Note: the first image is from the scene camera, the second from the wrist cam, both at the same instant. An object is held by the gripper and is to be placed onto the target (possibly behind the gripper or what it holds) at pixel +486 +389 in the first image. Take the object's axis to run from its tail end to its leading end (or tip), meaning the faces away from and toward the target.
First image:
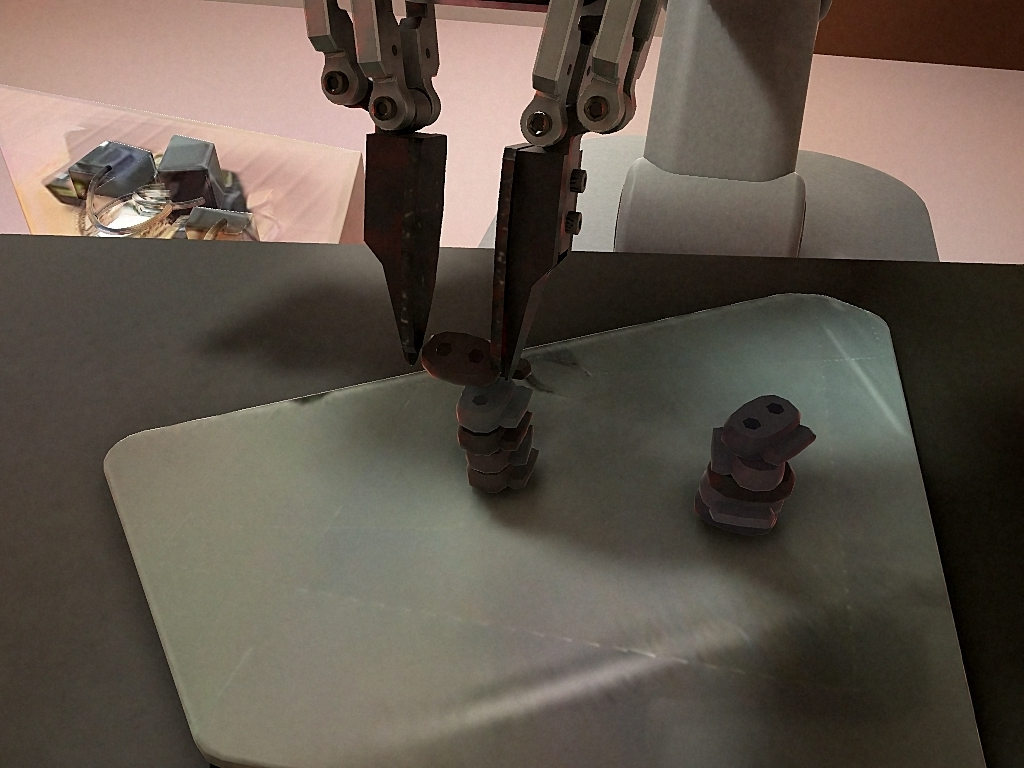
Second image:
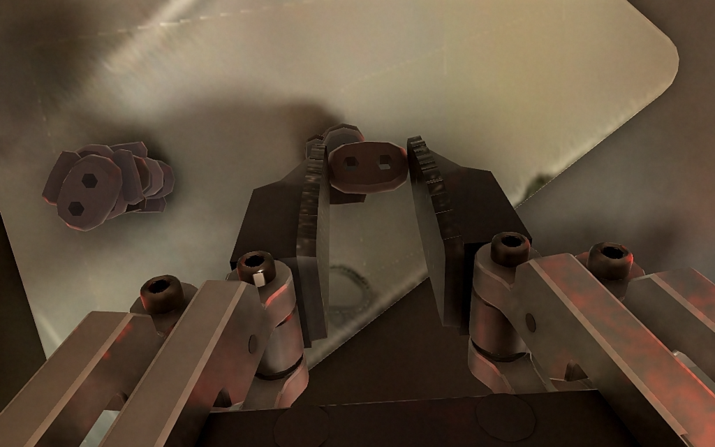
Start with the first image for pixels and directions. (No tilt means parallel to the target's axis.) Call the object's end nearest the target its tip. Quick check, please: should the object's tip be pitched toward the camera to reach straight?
Yes
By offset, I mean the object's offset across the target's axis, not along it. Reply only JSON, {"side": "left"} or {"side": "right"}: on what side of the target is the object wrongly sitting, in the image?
{"side": "left"}
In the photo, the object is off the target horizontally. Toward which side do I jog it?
The right side
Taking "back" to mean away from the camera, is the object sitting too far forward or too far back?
too far back
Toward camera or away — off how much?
3.6 mm away from the camera.
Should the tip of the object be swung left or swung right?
It should be swung left.
